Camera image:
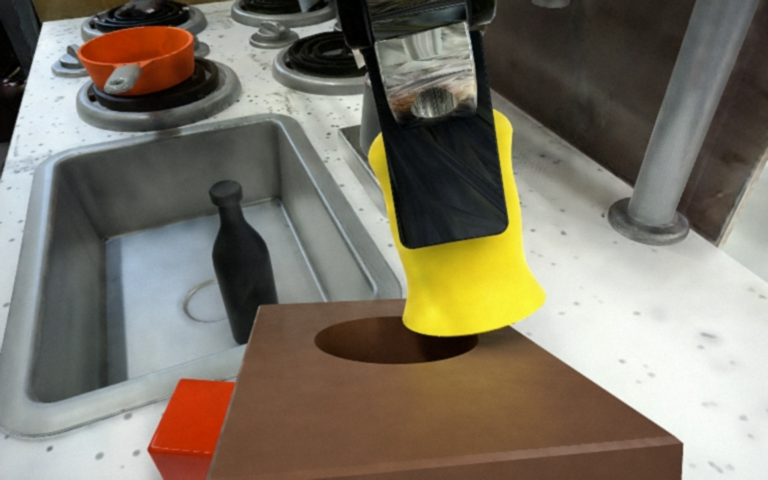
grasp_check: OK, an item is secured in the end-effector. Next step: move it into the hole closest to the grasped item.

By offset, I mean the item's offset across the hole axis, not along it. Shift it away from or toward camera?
Toward
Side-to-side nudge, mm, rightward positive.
-18.0 mm
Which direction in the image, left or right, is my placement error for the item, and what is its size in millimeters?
Right, 18.0 mm
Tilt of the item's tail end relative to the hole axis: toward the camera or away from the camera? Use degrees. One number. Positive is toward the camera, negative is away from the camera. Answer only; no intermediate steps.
7.0
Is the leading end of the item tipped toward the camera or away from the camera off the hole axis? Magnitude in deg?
away, 7.0°
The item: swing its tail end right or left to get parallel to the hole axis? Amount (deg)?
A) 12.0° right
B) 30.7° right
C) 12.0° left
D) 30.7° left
A
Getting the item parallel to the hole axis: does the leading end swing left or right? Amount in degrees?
left, 12.0°
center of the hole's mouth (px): x=396, y=336
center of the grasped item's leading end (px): x=472, y=306
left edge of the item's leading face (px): x=403, y=319
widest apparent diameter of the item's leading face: 146 px
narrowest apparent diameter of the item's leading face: 51 px
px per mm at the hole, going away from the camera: 1.3
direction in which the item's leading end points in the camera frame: [0.23, 0.95, 0.20]
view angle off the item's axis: 69.5°
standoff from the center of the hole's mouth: 5.2 mm
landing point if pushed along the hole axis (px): x=472, y=327
